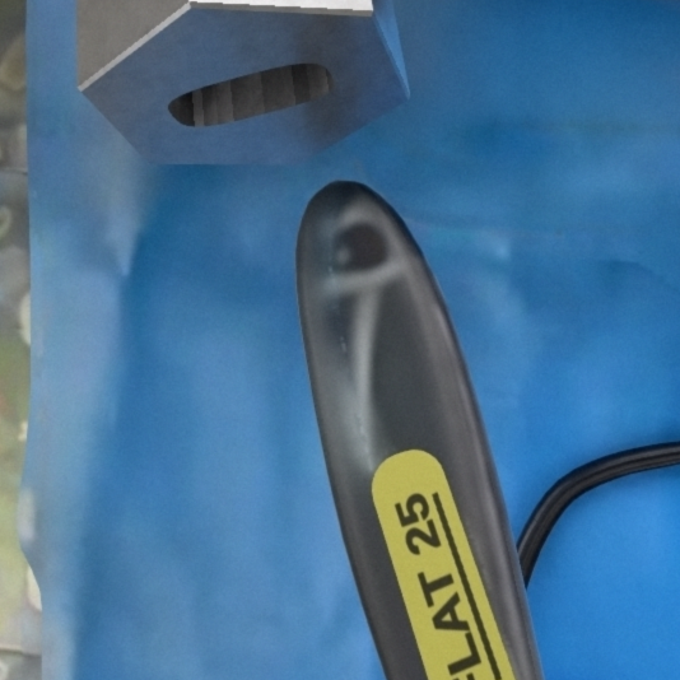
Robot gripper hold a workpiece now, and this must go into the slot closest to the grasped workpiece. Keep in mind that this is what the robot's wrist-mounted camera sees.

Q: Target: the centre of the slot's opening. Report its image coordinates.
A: (251, 96)

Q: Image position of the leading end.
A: (335, 183)

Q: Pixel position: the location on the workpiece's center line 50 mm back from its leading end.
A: (431, 547)

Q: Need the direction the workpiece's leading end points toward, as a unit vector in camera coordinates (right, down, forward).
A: [-0.23, -0.82, 0.52]

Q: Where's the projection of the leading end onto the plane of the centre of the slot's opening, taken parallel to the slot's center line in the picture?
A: (331, 162)

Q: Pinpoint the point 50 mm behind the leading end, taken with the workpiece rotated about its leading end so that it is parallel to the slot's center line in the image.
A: (388, 556)

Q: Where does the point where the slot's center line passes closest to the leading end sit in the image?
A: (253, 119)

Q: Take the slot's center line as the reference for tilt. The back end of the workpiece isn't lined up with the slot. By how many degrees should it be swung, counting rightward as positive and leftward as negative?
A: -6°

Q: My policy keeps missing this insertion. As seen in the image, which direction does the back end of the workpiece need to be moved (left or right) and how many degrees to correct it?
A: Left, 6 degrees

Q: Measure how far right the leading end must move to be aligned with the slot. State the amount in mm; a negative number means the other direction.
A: -9.7

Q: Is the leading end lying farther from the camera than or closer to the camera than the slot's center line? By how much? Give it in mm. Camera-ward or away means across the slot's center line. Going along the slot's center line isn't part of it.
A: Farther, 21.2 mm

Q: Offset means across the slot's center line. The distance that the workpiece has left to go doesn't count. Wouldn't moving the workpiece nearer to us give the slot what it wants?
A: Yes

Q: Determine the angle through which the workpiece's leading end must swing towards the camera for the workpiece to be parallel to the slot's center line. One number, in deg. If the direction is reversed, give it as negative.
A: 1

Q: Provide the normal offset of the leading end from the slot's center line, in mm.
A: 23.4 mm
